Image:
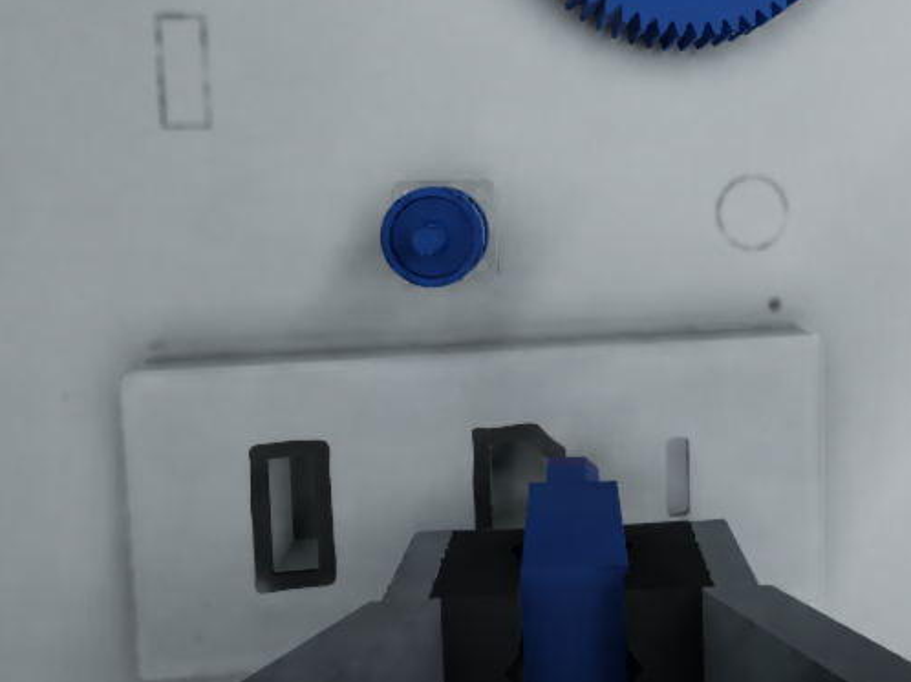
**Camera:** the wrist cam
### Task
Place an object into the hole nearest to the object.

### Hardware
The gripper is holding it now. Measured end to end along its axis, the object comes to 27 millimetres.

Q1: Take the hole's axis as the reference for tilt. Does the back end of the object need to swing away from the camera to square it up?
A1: No
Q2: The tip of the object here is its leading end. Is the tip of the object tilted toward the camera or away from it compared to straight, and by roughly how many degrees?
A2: Toward the camera, 7°
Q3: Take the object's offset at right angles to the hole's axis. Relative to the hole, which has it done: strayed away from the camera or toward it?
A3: toward
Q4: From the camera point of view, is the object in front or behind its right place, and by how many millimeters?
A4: In front, 0.7 mm
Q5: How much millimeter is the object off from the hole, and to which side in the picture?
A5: 8.2 mm to the right
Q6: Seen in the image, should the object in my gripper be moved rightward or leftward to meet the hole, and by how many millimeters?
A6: Leftward, 8.2 mm
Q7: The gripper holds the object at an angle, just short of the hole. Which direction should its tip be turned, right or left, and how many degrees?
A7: Left, 7 degrees
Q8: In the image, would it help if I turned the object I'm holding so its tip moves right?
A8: No
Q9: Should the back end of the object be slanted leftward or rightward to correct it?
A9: It should be slanted rightward.
